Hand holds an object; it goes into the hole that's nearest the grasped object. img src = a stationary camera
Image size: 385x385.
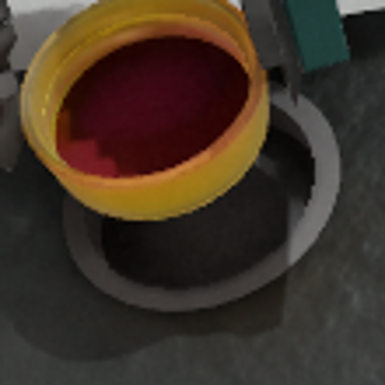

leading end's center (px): (157, 130)
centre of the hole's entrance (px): (192, 187)
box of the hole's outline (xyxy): [83, 92, 313, 289]
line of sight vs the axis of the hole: 37.3 degrees
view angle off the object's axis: 35.4 degrees
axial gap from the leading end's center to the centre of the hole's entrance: 10 mm
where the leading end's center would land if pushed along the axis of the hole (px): (183, 175)
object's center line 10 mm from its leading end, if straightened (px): (126, 80)
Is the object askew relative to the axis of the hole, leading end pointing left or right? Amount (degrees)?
left, 4.8 degrees
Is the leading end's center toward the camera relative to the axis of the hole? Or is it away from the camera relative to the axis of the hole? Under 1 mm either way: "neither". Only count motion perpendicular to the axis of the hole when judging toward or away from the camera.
away
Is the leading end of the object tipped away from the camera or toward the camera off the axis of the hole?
away
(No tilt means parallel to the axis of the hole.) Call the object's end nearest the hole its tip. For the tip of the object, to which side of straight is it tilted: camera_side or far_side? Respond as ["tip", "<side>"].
["tip", "far_side"]
